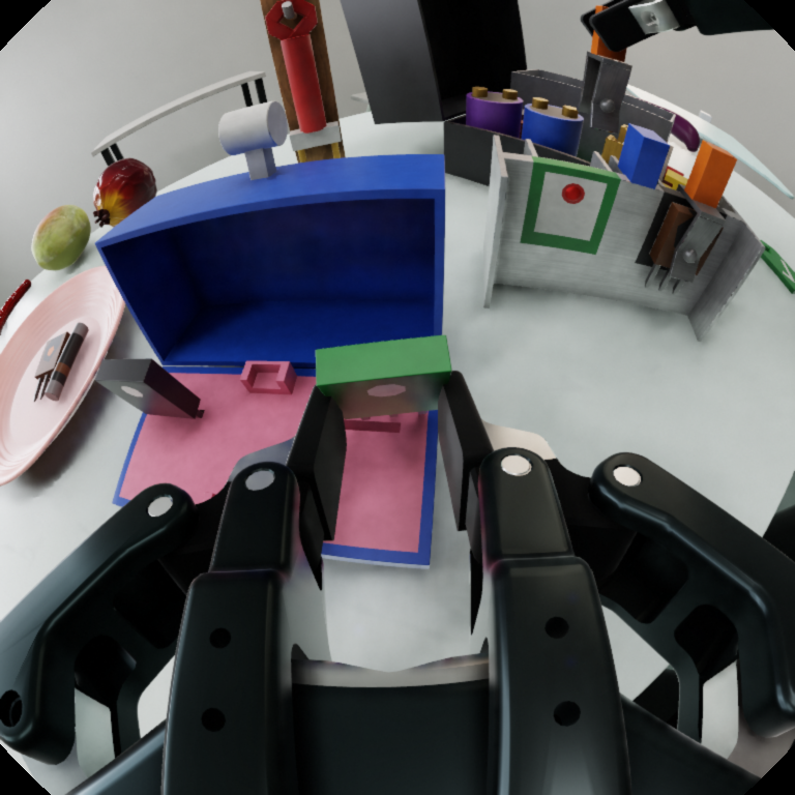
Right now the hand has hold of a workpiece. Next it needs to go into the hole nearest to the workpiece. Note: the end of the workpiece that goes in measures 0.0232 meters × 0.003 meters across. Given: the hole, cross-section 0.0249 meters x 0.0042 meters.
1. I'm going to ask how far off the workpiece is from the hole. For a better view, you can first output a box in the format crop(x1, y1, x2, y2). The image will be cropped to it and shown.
crop(260, 220, 530, 490)
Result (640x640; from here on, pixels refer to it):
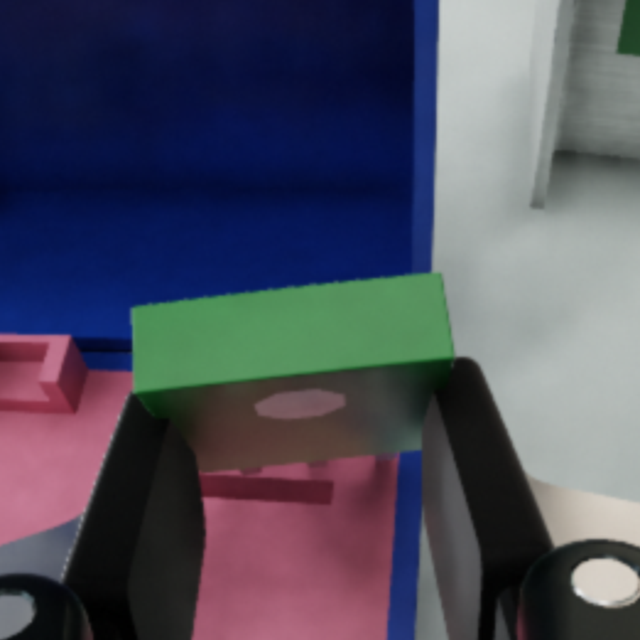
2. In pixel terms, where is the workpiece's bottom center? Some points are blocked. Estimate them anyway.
(318, 463)
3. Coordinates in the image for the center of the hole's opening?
(252, 488)
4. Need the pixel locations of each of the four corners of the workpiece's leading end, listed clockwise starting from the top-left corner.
(248, 465), (388, 450), (390, 462), (249, 477)
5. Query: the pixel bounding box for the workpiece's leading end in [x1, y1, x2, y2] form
[248, 450, 390, 477]
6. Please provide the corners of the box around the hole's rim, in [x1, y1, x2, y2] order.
[174, 472, 333, 504]
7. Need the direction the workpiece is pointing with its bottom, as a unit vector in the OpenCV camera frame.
[0.04, 0.28, 0.96]
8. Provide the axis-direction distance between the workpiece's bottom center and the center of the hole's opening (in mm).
1.2
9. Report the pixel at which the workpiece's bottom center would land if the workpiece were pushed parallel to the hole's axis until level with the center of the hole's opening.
(319, 467)
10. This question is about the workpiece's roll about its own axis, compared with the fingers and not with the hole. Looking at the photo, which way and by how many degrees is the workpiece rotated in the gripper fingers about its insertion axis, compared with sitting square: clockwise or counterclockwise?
counterclockwise, 2°
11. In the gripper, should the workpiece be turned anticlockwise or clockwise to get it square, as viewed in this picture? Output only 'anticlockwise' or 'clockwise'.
clockwise
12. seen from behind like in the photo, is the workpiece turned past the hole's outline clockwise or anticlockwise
anticlockwise
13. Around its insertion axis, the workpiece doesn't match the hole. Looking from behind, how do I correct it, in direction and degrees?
Clockwise by 10°
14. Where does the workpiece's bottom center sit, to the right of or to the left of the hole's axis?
Right
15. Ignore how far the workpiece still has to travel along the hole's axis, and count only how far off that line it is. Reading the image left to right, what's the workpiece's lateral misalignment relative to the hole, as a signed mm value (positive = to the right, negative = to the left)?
+10.7 mm
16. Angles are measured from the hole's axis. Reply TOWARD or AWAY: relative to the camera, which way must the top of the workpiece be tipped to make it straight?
AWAY
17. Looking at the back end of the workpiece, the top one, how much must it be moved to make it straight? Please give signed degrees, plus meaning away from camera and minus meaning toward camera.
+15°
